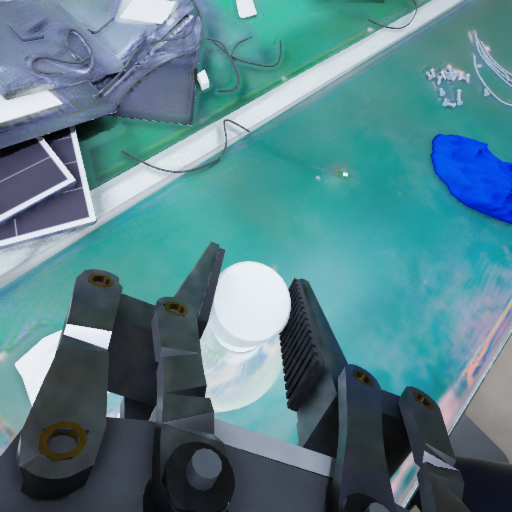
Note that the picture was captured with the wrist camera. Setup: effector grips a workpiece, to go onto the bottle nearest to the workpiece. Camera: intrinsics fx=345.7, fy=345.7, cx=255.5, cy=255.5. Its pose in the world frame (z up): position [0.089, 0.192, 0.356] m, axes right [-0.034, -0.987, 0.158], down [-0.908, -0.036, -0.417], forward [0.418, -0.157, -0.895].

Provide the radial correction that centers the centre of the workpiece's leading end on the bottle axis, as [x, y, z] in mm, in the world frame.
[1.2, -2.9, 0.0]
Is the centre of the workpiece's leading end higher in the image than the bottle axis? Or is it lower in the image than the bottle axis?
Lower
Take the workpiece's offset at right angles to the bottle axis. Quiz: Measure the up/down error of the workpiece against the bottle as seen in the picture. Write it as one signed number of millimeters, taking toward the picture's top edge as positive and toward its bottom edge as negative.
-1.3 mm
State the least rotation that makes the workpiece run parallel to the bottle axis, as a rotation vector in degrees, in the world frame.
[-6, 7, 0]
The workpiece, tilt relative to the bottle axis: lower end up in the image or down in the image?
Up
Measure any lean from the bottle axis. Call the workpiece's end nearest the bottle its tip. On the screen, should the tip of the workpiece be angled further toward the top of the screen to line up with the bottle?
No
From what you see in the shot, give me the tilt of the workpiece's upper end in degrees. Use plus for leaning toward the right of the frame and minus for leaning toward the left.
6°
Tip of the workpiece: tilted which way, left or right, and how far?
6° to the left
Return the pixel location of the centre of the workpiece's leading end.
(243, 307)
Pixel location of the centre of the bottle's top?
(239, 324)
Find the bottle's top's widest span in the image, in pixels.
54
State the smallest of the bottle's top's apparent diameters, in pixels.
53
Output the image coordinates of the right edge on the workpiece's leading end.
(280, 309)
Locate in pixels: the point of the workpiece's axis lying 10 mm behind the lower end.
(248, 303)
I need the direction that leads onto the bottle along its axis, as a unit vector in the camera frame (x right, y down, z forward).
[-0.16, 0.42, 0.89]
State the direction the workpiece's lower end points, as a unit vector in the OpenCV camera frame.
[-0.26, 0.29, 0.92]
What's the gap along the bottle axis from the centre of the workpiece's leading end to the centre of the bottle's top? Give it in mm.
37.7 mm
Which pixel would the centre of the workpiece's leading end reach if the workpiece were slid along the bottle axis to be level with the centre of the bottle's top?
(234, 326)
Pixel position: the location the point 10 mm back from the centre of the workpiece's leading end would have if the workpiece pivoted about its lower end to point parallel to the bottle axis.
(246, 300)
